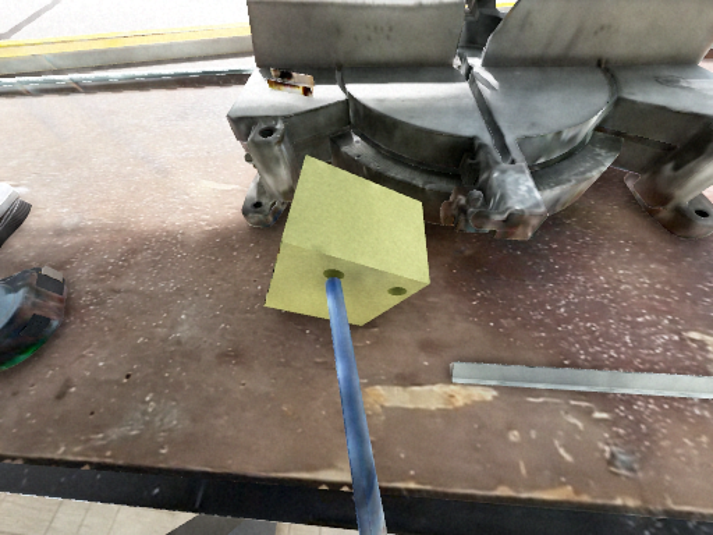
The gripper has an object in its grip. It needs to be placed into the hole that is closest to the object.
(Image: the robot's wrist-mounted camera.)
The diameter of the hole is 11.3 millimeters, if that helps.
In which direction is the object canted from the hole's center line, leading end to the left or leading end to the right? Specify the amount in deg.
left, 14°
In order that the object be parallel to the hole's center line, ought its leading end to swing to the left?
no
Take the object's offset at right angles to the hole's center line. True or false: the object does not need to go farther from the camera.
False
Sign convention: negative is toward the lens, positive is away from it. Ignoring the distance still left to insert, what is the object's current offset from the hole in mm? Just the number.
-2.6
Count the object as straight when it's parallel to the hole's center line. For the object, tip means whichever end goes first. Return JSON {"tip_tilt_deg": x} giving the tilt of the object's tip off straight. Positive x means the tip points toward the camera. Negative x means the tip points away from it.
{"tip_tilt_deg": -7}
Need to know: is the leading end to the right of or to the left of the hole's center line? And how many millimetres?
left, 0.2 mm
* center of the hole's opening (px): (333, 274)
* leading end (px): (332, 280)
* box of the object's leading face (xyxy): [324, 275, 340, 284]
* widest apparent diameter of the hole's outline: 22 px
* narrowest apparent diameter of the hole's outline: 10 px
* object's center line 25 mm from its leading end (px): (340, 327)
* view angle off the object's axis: 56°
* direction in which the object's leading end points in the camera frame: [-0.19, -0.79, 0.58]
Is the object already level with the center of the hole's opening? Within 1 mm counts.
no
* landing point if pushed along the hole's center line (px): (333, 272)
